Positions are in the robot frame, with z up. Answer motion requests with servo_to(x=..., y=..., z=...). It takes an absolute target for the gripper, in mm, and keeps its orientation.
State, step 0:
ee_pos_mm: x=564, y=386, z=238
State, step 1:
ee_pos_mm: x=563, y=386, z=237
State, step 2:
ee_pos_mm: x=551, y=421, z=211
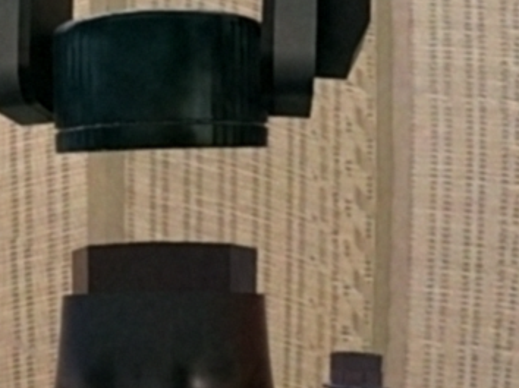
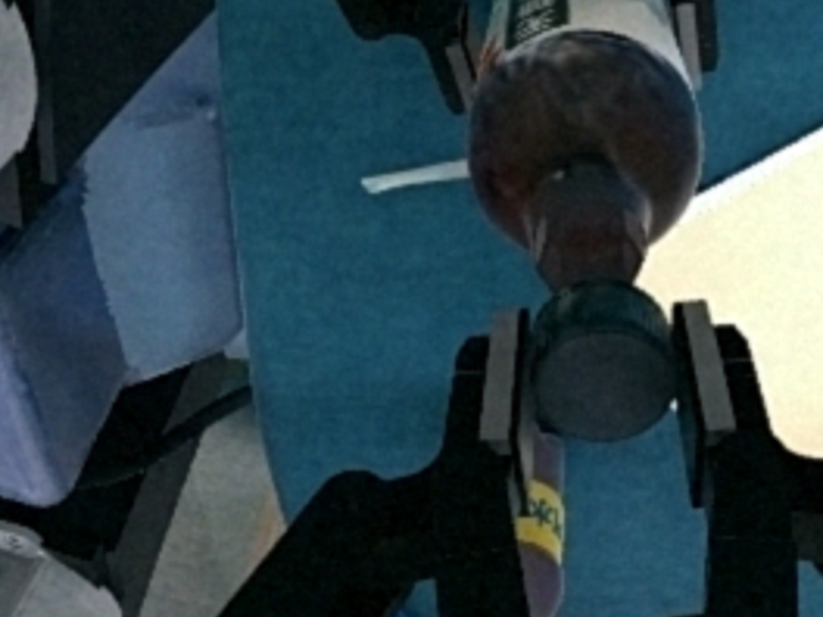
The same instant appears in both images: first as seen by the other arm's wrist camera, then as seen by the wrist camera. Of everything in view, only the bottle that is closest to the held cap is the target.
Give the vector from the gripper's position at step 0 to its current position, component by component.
x=-13, y=35, z=-27
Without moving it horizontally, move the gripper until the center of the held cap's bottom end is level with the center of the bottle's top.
servo_to(x=551, y=421, z=196)
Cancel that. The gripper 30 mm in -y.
servo_to(x=551, y=391, z=211)
